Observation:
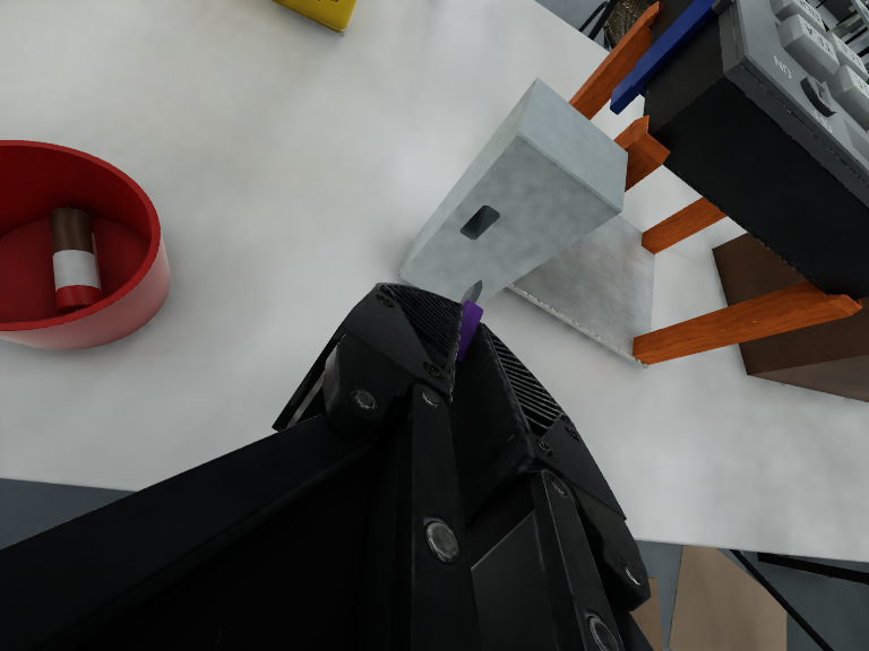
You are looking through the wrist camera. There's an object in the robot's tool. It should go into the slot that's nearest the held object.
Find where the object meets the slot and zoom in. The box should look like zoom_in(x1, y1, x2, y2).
zoom_in(420, 190, 590, 360)
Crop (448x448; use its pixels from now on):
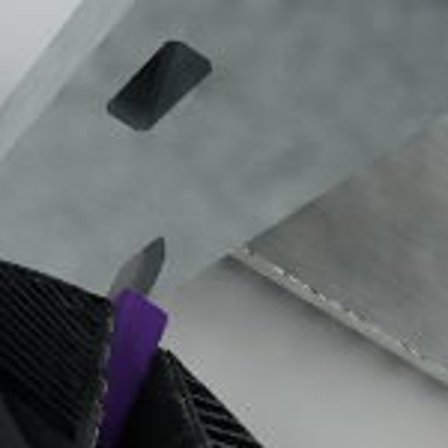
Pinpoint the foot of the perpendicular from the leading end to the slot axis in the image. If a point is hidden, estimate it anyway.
x=109, y=224
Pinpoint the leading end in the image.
x=150, y=245
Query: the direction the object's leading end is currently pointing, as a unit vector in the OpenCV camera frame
[0.39, -0.77, 0.50]
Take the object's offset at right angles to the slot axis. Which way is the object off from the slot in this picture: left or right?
right
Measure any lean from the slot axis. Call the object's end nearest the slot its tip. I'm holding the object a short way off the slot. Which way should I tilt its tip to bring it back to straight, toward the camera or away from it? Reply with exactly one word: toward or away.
toward
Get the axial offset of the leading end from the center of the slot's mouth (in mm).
33 mm
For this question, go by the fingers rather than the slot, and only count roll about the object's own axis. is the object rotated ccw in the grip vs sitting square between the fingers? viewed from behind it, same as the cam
no
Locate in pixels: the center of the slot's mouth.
x=156, y=88
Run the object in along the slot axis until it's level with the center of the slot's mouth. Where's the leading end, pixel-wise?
x=194, y=109
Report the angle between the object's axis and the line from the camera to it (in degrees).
51 deg
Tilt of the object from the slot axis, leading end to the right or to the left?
Right
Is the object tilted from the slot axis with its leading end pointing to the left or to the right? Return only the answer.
Right
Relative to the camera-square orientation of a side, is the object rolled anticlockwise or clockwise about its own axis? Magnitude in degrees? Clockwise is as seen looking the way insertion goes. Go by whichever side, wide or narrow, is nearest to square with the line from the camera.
Clockwise, 18 deg
